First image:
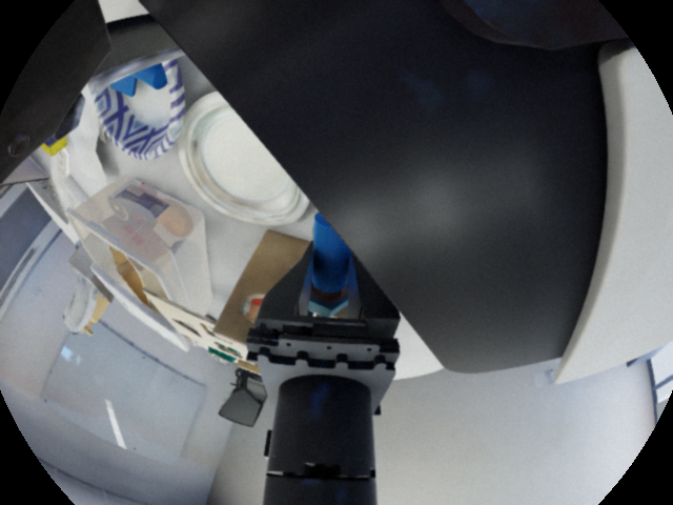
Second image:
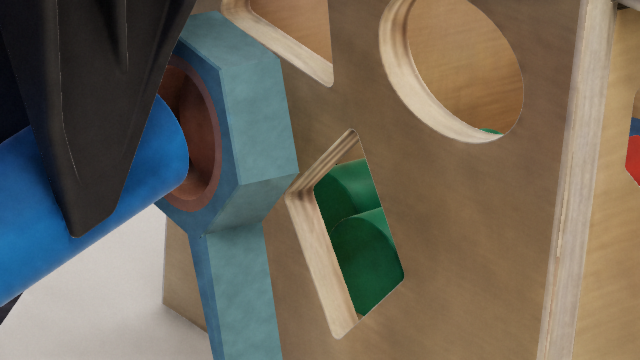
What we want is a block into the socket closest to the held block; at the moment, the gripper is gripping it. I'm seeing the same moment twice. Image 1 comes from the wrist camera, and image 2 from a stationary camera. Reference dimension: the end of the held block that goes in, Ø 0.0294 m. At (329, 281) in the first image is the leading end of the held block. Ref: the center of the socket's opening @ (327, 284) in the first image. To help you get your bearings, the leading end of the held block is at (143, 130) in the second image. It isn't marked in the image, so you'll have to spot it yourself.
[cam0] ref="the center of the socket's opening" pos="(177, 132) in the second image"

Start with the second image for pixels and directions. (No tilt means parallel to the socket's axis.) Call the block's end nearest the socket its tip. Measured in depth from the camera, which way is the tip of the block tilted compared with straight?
Away from the camera
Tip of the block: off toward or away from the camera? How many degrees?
Away, 4.0°
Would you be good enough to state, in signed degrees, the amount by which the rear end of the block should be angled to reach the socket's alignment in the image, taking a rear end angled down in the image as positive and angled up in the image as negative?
-18.4°
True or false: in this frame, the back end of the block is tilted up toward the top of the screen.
False
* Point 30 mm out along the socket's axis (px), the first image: (334, 264)
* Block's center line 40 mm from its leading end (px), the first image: (333, 241)
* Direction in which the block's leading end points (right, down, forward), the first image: [-0.08, 0.82, 0.56]
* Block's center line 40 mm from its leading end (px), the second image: (12, 216)
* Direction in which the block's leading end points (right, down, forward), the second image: [0.67, -0.47, 0.57]
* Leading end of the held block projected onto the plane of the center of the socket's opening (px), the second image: (176, 124)
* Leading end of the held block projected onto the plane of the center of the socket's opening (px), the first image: (327, 286)
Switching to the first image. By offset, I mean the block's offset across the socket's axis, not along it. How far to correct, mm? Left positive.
1 mm
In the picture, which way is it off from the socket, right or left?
right
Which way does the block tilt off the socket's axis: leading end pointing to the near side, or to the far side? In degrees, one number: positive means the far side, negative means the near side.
-14.1
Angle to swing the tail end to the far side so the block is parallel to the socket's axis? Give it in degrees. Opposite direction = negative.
-14.1
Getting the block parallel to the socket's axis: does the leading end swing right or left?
Left
